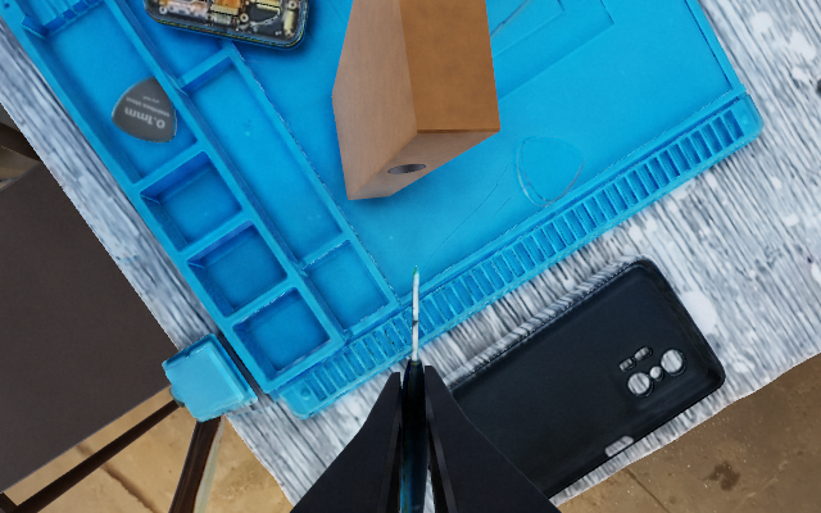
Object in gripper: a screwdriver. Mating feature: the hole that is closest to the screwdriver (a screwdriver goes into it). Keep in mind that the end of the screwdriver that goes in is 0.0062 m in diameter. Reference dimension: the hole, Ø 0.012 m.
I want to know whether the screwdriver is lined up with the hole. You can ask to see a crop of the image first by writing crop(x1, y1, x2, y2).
crop(250, 130, 500, 380)
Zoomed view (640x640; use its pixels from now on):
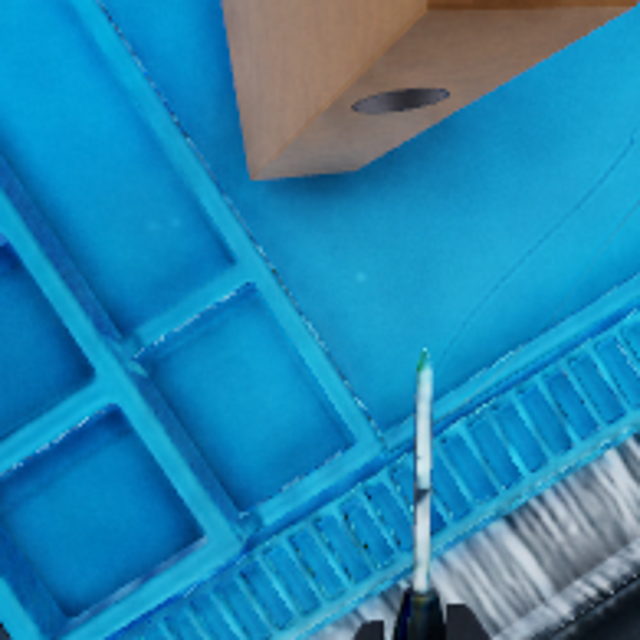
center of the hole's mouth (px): (400, 101)
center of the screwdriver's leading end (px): (424, 349)
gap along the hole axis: 33.7 mm
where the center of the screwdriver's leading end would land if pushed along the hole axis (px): (390, 109)

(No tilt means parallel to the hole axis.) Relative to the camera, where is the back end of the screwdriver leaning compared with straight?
Toward the camera

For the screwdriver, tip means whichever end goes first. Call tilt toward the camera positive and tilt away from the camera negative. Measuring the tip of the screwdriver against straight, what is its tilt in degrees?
-6.9°

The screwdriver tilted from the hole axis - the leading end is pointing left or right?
right

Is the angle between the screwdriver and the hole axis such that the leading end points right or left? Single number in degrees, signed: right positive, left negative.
9.1

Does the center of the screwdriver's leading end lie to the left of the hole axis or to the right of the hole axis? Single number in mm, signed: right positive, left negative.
-1.6

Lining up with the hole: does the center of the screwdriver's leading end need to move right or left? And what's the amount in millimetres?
1.6 mm right
